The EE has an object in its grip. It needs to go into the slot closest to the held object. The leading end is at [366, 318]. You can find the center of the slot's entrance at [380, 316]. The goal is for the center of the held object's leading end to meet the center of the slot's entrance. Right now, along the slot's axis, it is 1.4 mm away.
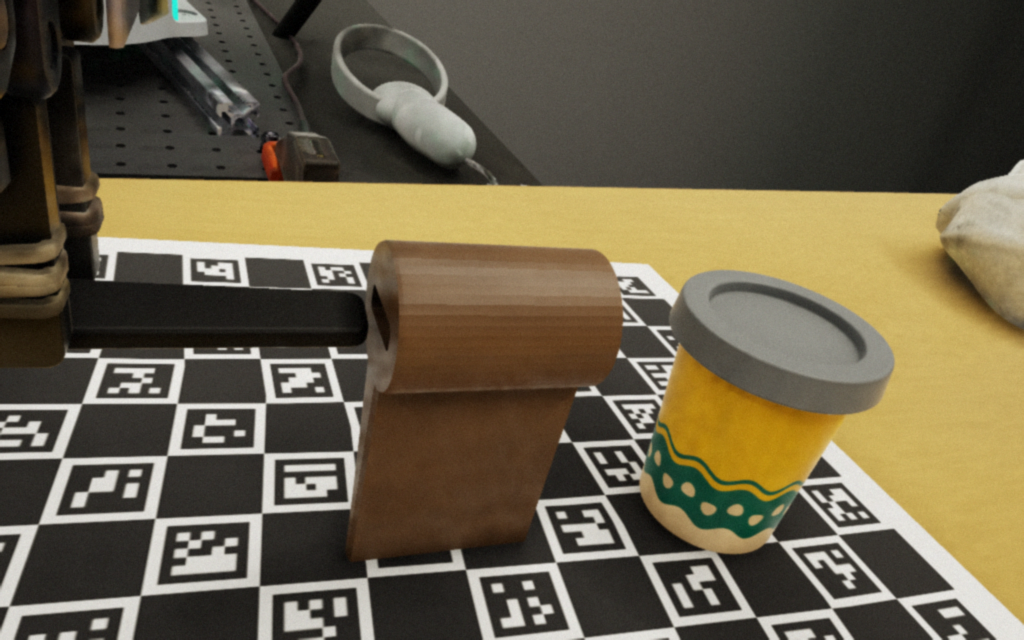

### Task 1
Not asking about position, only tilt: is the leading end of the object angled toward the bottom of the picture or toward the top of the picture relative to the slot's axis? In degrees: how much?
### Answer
1° down

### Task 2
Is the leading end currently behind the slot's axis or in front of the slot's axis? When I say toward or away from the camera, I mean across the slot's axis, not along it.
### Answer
behind

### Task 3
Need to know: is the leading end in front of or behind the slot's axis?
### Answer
behind

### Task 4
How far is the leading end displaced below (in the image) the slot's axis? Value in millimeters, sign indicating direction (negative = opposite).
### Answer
+0.3

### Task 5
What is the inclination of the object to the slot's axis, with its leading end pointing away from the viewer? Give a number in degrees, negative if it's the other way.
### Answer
0

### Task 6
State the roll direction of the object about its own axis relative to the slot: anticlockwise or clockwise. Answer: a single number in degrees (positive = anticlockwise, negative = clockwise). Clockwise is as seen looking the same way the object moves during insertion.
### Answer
-4
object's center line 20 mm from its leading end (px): [247, 315]
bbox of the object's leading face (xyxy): [360, 294, 372, 344]
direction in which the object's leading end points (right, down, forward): [0.92, 0.02, 0.39]
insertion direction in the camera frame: [0.92, 0.00, 0.39]
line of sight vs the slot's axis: 77°
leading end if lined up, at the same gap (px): [372, 316]
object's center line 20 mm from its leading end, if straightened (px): [247, 318]
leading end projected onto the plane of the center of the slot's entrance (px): [374, 318]
